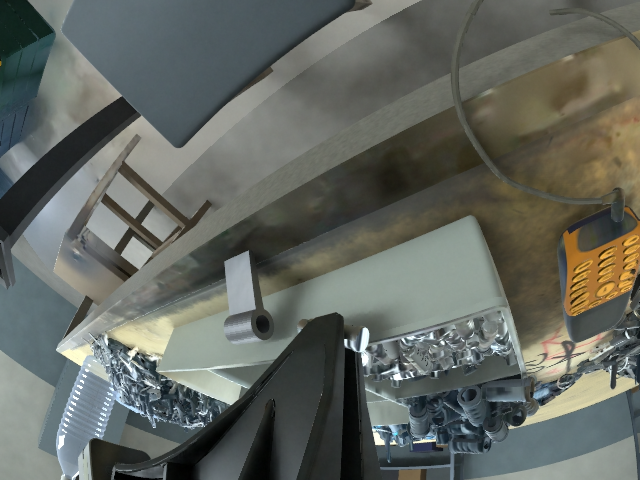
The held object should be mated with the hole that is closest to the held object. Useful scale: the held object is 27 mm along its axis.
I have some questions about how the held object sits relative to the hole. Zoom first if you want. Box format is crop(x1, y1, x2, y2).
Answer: crop(190, 230, 400, 440)
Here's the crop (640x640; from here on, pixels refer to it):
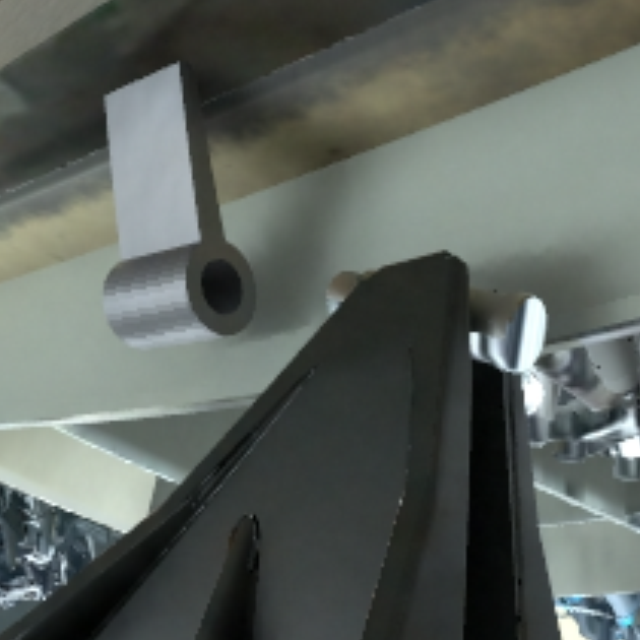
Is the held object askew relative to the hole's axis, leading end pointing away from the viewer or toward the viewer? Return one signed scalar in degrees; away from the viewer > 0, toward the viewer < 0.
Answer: 7
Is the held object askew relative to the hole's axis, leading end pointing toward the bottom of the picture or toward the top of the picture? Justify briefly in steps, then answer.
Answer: Leading end at (341, 295)
20 mm back along its center line: (474, 323)
If it were straight, that would be at (479, 265)
The difference has a component of 54.9 px toward the bottom of the picture
At about 8.75 px/mm, that's 54.9 / 8.75 = 6.3 mm
Its rear end leans asin(6.3 / 20) = 18° that way, so its leading end points toward the top of the picture
Final answer: up
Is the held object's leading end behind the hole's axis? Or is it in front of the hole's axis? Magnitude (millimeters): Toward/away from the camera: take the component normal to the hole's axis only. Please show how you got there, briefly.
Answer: Leading end at (341, 295), hole at (222, 286)
Gap along the axis ≈ 26.8 mm
Pushed straight in, it lands at (195, 321)
Its miss has a component of 33.7 px toward the viewer
Scale that way ≈ 4.81 px/mm
Offset = 33.7 / 4.81 = 7.0 mm
Final answer: in front, 7.0 mm
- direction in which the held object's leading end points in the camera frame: [-0.78, 0.02, 0.63]
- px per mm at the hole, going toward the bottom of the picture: 6.6
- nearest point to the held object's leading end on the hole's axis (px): (365, 255)
